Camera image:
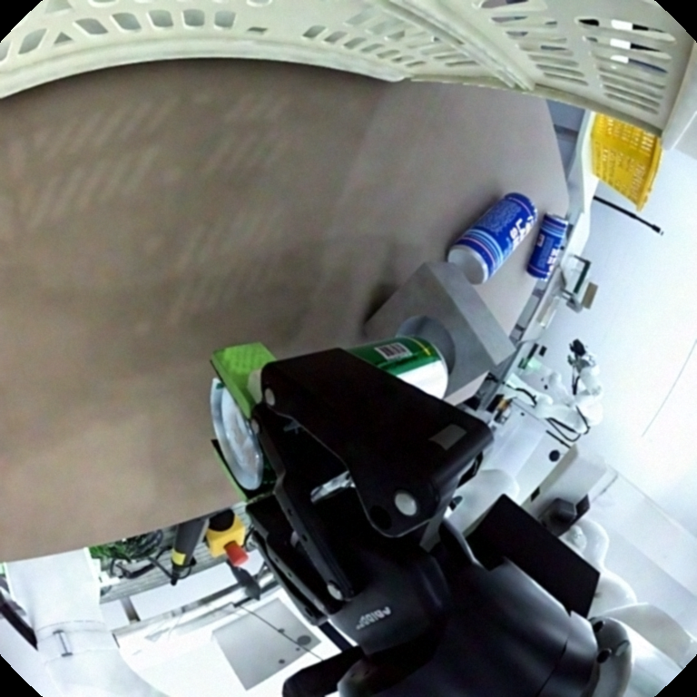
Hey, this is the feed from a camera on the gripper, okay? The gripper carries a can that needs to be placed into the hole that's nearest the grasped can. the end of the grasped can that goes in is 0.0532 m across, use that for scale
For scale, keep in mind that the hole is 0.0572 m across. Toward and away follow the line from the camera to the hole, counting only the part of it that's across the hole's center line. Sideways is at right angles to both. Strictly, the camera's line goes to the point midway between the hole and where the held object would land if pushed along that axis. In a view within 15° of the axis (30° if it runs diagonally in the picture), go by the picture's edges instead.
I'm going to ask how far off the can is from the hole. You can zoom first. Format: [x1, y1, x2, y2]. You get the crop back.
[130, 180, 550, 600]
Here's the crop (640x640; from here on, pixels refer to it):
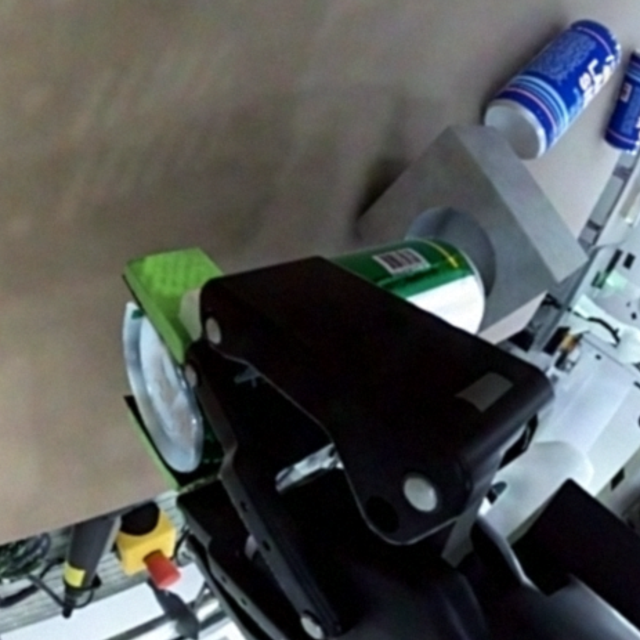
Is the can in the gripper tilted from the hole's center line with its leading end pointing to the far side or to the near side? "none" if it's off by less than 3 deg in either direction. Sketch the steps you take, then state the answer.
Leading end at [440, 292]
50 mm back along its center line: [360, 320]
If it were straight, that would be at [367, 327]
The difference has a component of 3.5 px to the far side
At about 1.81 px/mm, that's 3.5 / 1.81 = 1.9 mm
Its back end leans asin(1.9 / 50) = 2° that way, so its leading end points to the near side
Answer: none
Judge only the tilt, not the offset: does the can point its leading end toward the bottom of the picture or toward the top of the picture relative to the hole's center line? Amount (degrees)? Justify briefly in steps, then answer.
Leading end at [440, 292]
50 mm back along its center line: [360, 320]
If it were straight, that would be at [367, 327]
The difference has a component of 8.1 px toward the top of the picture
At about 2.64 px/mm, that's 8.1 / 2.64 = 3.1 mm
Its back end leans asin(3.1 / 50) = 4° that way, so its leading end points toward the bottom of the picture
Answer: 4 deg down
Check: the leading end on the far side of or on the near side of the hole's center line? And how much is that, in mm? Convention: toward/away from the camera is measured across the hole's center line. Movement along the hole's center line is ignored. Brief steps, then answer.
Leading end at [440, 292], hole at [447, 261]
Gap along the axis ≈ 31.8 mm
Pushed straight in, it lands at [474, 276]
Its miss has a component of 19.3 px to the near side
Scale that way ≈ 1.62 px/mm
Offset = 19.3 / 1.62 = 11.9 mm
Answer: 11.9 mm to the near side
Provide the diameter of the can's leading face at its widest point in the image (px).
106
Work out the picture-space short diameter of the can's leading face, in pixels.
82
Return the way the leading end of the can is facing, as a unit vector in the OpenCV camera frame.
[0.75, -0.16, 0.64]
